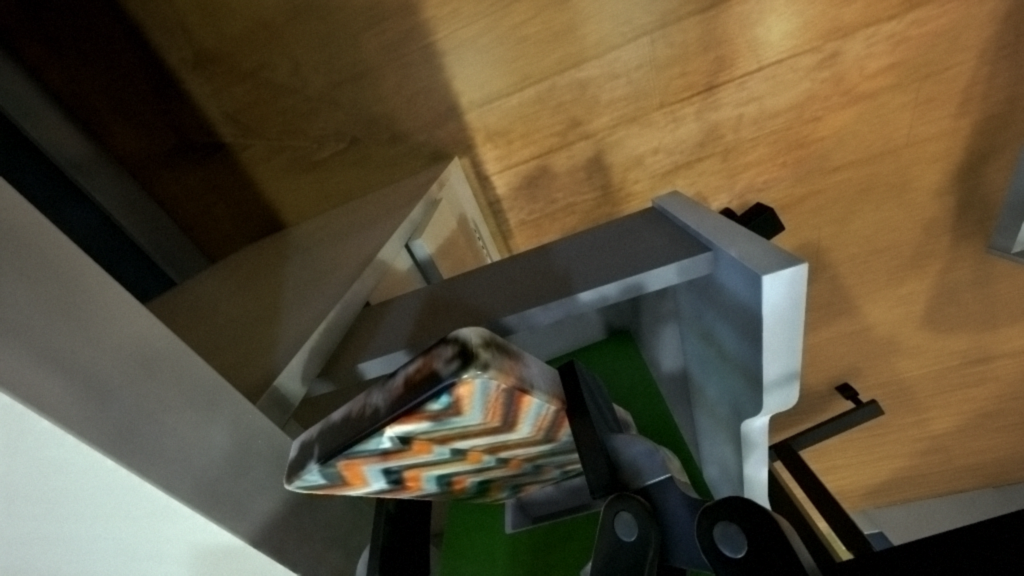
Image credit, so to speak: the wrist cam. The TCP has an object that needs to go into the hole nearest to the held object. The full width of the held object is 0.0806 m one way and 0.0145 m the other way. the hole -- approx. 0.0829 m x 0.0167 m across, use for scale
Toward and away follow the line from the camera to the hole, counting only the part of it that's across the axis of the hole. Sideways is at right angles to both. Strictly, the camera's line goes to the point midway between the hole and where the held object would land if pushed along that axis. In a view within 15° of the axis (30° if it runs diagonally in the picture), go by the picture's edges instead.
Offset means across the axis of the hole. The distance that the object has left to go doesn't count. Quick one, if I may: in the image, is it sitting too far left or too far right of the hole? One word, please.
right
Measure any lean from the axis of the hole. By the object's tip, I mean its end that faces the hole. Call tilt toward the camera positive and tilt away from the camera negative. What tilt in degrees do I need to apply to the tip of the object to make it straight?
+12°
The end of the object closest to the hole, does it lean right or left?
It leans right.
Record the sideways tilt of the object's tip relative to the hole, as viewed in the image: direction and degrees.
Right, 19°
